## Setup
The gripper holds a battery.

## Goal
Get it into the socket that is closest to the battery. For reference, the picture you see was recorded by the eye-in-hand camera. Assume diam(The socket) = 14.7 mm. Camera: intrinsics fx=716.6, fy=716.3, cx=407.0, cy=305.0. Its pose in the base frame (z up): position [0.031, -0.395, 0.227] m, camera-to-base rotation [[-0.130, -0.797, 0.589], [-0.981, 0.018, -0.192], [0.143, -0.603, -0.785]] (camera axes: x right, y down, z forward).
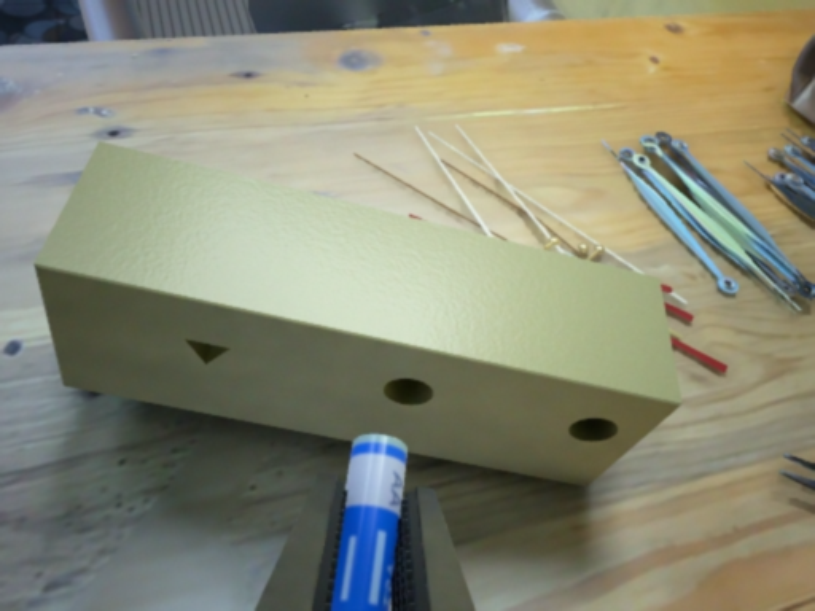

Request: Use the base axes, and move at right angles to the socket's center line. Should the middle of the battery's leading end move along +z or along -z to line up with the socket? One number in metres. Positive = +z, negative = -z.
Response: -0.0157
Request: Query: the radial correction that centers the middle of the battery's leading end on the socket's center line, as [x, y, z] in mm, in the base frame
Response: [-1.6, -7.3, -15.7]
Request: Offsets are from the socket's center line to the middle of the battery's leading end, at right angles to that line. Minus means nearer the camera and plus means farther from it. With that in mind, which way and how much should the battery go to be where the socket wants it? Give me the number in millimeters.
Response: +16.2 mm
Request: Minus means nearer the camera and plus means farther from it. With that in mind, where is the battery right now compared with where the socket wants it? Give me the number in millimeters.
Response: -16.2 mm
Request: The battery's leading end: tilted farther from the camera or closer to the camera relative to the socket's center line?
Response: closer
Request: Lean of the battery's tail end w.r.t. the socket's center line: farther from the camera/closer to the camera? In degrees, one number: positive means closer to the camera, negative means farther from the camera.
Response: -4
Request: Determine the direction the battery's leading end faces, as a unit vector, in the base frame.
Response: [0.97, -0.23, 0.07]
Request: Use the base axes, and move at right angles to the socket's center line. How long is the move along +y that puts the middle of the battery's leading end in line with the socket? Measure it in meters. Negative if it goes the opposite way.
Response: -0.0073
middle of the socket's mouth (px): [408, 392]
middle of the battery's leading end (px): [380, 444]
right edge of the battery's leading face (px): [407, 447]
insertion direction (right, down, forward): [0.08, -0.78, 0.62]
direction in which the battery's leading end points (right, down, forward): [0.11, -0.82, 0.56]
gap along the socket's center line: 0.0260 m
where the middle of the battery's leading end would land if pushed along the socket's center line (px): [390, 359]
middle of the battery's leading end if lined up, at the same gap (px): [400, 474]
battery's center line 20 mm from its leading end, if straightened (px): [371, 520]
